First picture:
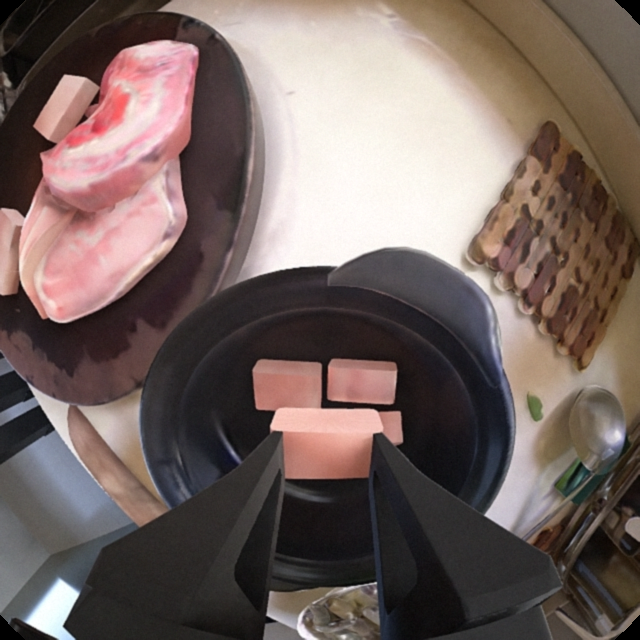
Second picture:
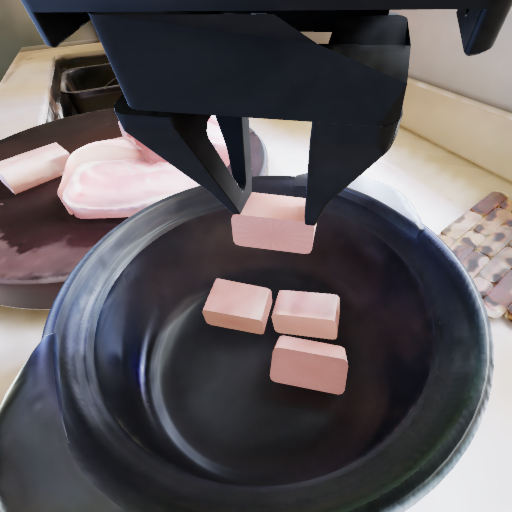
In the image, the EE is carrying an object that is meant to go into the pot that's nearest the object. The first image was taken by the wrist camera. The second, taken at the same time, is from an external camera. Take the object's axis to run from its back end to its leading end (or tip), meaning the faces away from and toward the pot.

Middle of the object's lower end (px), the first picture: (326, 431)
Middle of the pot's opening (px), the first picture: (320, 481)
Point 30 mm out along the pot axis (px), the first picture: (317, 530)
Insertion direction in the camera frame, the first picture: [0.04, -0.16, 0.99]
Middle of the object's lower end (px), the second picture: (275, 237)
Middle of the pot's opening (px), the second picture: (256, 276)
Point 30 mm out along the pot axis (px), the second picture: (253, 224)
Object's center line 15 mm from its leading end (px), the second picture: (275, 213)
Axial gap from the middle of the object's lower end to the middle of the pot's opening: 1 mm
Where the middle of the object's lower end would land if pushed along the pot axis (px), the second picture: (275, 238)
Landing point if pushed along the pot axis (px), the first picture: (327, 430)

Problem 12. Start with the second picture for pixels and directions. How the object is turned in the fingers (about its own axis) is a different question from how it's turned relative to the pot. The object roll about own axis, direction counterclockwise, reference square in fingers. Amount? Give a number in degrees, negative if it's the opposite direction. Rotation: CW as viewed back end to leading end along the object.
1

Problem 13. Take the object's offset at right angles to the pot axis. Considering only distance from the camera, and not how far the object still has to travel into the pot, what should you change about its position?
Move it closer to the camera

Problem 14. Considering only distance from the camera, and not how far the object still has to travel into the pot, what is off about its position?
It is too far from the camera
